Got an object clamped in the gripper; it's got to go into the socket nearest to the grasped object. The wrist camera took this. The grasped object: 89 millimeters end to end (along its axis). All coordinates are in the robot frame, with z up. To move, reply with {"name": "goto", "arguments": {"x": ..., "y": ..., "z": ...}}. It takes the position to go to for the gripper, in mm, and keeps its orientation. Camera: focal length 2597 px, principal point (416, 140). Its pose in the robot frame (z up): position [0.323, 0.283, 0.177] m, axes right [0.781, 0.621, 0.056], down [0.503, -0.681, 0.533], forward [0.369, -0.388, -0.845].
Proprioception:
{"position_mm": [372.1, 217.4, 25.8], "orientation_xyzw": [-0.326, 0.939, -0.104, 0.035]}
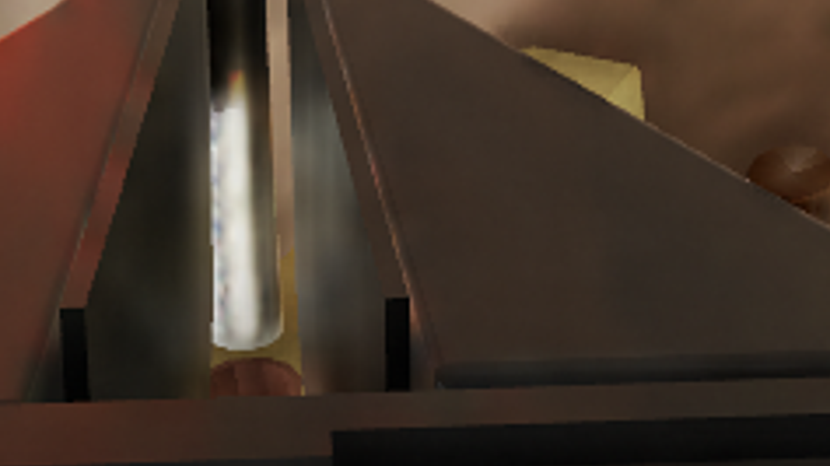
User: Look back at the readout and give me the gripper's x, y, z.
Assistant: [372.1, 217.4, 25.8]
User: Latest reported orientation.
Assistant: [-0.326, 0.939, -0.104, 0.035]
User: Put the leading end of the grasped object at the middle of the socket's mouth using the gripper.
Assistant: {"name": "goto", "arguments": {"x": 373.2, "y": 216.4, "z": 30.9}}
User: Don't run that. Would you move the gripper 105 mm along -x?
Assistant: {"name": "goto", "arguments": {"x": 267.1, "y": 217.4, "z": 25.8}}
